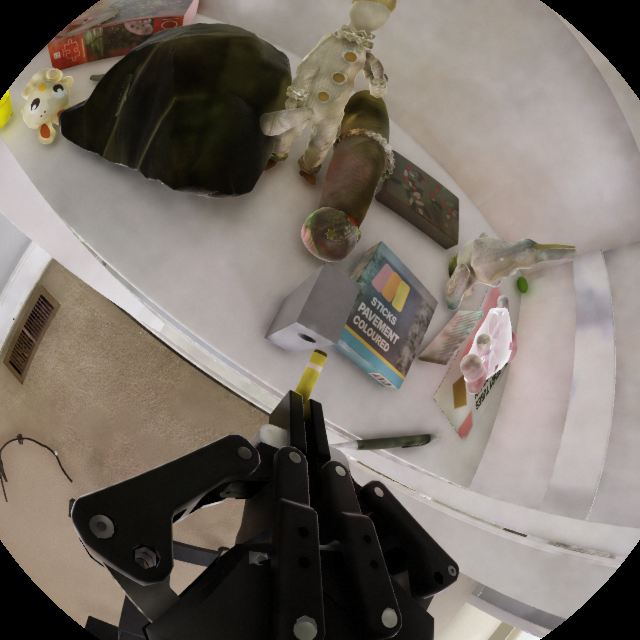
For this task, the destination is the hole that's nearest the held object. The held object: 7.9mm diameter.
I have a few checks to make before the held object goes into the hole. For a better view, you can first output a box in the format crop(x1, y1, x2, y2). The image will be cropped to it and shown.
crop(270, 320, 370, 420)
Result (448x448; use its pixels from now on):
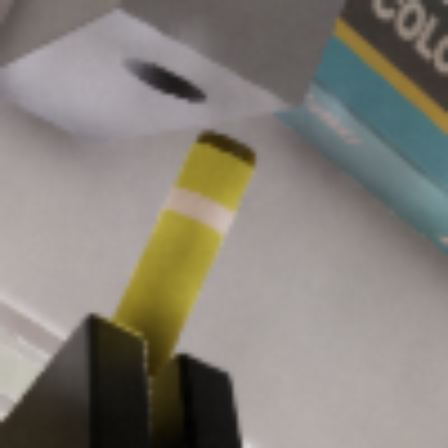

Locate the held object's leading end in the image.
[229, 143]

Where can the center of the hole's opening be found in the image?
[164, 81]

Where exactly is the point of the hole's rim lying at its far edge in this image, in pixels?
[161, 91]

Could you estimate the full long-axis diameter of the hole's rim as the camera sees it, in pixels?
92

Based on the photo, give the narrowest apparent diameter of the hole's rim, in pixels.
22

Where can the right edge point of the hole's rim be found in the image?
[206, 100]

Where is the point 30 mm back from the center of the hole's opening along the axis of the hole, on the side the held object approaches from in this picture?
[59, 306]

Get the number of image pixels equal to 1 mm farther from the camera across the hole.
2.0

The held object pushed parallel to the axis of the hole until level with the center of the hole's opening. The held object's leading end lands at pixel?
[244, 109]

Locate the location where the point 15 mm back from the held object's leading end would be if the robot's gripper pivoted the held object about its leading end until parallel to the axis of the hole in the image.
[178, 259]

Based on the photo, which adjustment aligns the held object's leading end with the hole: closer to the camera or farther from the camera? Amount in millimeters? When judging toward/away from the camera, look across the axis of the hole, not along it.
Can't tell exactly from this view: somewhere between 2.0 mm closer and 8.0 mm farther. I'd look again from closer, or from another side.

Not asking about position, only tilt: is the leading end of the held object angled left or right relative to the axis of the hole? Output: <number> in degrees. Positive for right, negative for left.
0

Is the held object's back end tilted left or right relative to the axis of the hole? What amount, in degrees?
0°

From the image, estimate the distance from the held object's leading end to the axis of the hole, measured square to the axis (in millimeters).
10.8
